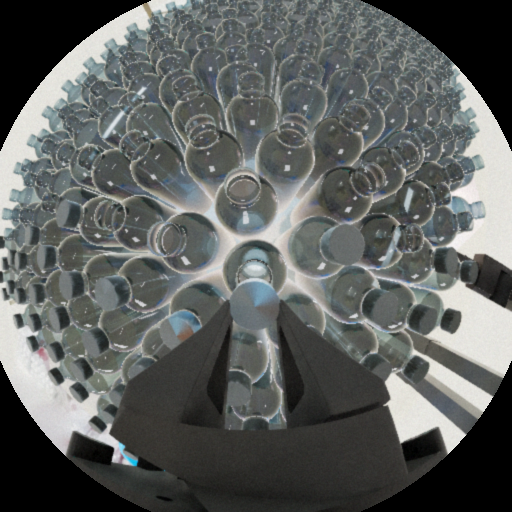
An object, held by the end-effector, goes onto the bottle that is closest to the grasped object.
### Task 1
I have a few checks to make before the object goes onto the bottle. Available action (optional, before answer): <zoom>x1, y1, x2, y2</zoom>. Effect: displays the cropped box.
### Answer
<zoom>170, 240, 310, 380</zoom>
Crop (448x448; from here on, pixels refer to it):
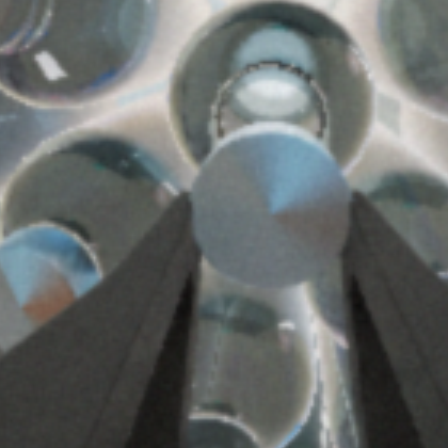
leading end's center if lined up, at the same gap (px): [269, 133]
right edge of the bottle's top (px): [331, 130]
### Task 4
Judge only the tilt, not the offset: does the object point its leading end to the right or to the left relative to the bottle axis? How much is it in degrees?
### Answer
0.7° left
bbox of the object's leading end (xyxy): [199, 121, 341, 259]
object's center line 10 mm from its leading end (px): [270, 204]
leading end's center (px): [270, 192]
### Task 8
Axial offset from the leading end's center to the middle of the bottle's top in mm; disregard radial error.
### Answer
Unclear from nearly end-on: roughly 1 to 14 mm. A side view would help.
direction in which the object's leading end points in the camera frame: [-0.01, 0.01, 1.00]
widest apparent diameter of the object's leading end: 142 px
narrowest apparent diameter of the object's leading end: 137 px
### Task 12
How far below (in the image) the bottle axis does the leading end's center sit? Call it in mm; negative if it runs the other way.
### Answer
11.7
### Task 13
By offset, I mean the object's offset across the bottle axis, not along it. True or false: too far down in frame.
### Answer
True
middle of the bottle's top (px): [269, 130]
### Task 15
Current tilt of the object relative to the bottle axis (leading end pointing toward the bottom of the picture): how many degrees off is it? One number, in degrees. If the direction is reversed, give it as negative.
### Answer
1.6
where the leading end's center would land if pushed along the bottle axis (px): [270, 187]
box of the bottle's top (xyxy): [208, 69, 331, 188]
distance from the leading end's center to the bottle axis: 11.7 mm
